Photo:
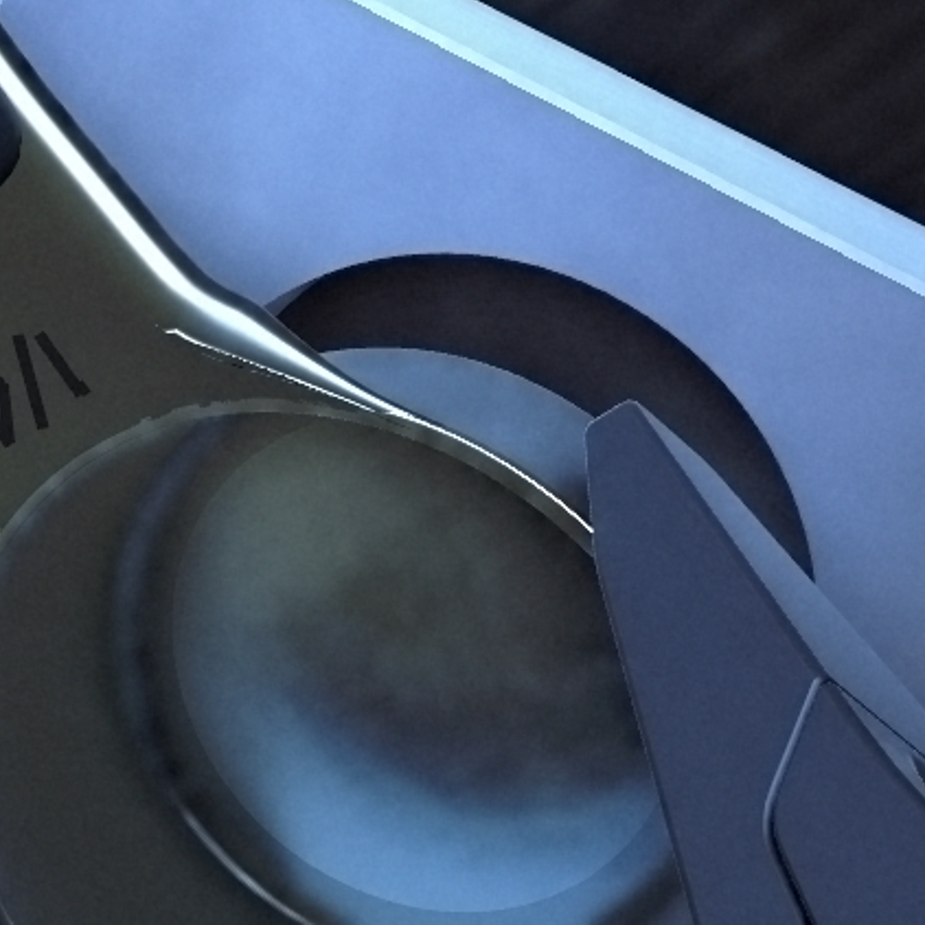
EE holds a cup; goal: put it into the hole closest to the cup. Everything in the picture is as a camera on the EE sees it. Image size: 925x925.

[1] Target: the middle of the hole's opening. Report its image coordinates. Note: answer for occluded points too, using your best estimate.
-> (451, 597)
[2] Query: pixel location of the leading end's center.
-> (415, 664)
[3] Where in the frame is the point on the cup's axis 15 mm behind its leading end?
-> (355, 742)
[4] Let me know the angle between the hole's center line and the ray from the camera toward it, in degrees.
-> 22
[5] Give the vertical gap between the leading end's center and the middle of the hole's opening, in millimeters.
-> 3.1
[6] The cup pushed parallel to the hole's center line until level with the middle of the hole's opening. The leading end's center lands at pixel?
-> (424, 651)
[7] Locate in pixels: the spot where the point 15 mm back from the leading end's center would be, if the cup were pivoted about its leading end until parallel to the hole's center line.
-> (365, 732)
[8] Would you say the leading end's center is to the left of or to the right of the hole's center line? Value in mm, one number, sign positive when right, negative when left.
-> -2.2
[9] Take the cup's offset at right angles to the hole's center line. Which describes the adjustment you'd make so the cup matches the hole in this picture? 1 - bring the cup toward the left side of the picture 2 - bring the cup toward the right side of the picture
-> 2
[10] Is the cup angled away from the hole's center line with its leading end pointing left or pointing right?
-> right
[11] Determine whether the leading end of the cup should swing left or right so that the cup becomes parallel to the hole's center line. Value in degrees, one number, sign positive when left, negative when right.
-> 3
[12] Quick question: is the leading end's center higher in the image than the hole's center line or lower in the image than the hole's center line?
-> lower
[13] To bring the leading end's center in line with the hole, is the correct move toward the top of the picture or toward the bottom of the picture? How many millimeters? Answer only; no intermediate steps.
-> 4.9 mm up
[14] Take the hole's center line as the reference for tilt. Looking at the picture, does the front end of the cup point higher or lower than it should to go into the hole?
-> higher
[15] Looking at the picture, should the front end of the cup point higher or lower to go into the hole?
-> lower
